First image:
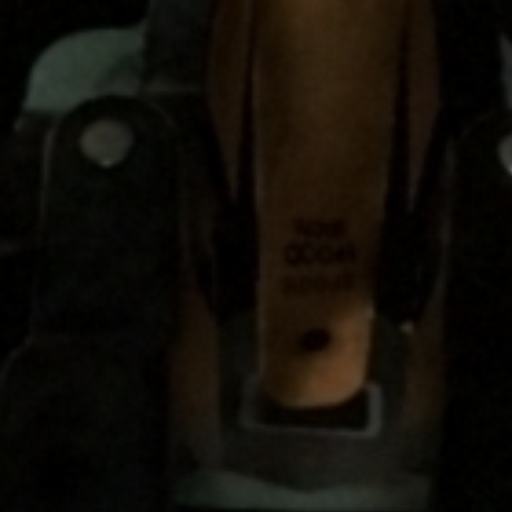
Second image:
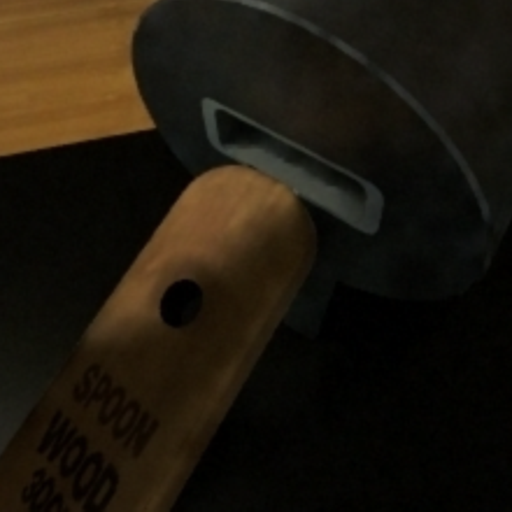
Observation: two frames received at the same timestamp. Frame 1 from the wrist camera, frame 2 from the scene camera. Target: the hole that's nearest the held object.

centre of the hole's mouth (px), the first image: [311, 405]
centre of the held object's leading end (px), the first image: [311, 397]
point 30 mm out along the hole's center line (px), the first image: [313, 330]
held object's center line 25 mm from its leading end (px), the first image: [315, 314]
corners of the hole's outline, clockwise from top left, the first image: [255, 378], [371, 386], [369, 433], [248, 423]
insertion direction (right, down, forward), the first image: [-0.04, 0.56, 0.83]
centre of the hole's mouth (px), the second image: [286, 165]
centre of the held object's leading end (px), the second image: [274, 182]
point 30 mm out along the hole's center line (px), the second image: [155, 337]
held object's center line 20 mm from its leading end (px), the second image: [194, 303]
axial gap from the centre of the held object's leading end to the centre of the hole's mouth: 3.5 mm
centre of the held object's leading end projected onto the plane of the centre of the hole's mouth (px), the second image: [286, 165]
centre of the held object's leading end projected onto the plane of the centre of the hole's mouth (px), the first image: [311, 404]
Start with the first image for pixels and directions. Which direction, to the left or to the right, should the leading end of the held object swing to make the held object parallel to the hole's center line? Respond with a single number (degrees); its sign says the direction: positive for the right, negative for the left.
0.5
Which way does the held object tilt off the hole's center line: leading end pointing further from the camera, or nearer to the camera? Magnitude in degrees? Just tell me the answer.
11.8° nearer
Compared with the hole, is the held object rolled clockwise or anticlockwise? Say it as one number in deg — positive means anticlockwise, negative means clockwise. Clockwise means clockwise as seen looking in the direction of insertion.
11.8
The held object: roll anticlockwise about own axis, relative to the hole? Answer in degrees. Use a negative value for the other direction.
11.8
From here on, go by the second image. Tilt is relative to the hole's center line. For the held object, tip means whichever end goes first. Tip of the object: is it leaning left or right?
Left.
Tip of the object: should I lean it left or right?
Right.
